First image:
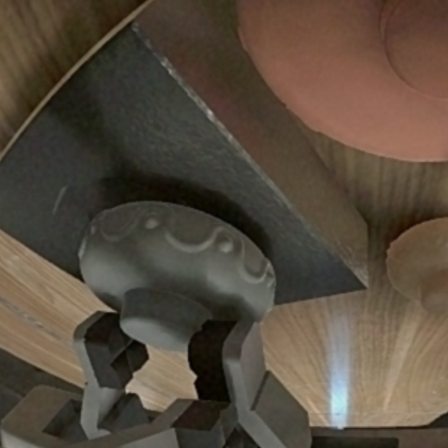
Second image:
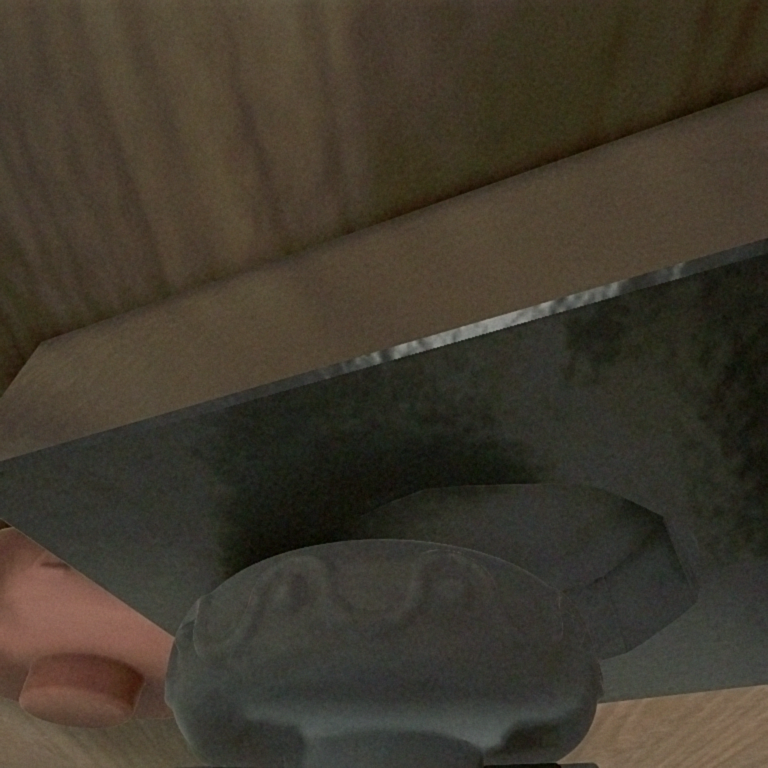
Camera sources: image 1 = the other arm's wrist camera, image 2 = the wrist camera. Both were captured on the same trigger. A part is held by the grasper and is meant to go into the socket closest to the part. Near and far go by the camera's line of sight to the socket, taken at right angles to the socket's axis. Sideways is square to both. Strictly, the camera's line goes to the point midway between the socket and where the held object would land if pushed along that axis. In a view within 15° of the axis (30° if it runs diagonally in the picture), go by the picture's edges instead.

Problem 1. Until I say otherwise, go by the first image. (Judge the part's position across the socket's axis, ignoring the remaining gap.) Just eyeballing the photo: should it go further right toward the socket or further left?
It should go further left.
